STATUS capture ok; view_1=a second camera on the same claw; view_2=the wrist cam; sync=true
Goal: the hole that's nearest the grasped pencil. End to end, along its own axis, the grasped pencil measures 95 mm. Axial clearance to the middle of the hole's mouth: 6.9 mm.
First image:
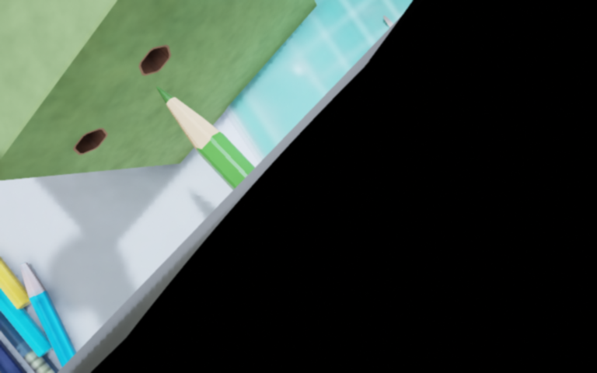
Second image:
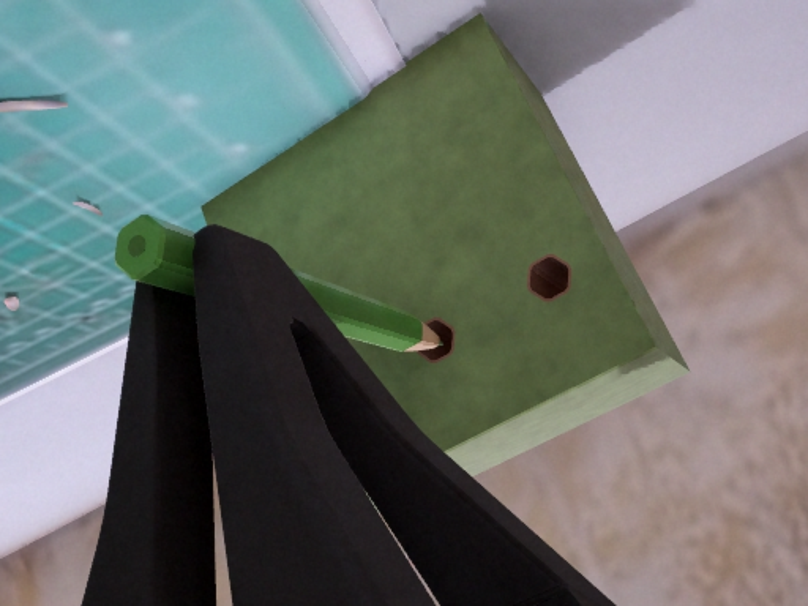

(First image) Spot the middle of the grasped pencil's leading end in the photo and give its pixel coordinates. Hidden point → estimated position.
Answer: (157, 86)

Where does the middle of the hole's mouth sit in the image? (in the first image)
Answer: (155, 60)

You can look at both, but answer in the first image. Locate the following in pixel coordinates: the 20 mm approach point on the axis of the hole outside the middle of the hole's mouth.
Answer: (207, 114)

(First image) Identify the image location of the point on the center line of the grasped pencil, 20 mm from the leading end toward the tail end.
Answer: (210, 143)

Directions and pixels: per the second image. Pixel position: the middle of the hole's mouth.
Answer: (434, 340)

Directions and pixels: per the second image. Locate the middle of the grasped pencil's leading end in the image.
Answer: (442, 343)

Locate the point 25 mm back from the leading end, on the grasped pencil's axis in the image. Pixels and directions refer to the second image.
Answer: (393, 327)

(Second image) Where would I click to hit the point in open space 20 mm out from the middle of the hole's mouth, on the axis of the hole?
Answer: (396, 327)

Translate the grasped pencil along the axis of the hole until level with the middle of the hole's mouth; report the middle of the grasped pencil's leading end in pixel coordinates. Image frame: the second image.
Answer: (454, 347)

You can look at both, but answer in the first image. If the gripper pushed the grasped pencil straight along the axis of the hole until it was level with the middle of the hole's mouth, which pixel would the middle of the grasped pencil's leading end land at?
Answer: (138, 68)

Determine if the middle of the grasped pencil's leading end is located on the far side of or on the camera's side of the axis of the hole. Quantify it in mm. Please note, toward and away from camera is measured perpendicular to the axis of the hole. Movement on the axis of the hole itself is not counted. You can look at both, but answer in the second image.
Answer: 5 mm to the camera's side

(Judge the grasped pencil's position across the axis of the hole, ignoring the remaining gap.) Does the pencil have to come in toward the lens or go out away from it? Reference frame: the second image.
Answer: out

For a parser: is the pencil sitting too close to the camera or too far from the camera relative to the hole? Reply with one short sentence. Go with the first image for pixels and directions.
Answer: It is too close to the camera.

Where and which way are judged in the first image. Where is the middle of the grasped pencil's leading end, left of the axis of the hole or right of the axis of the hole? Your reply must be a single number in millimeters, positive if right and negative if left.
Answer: -4

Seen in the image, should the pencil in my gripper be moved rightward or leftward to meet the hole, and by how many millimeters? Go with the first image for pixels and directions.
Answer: Rightward, 4 mm
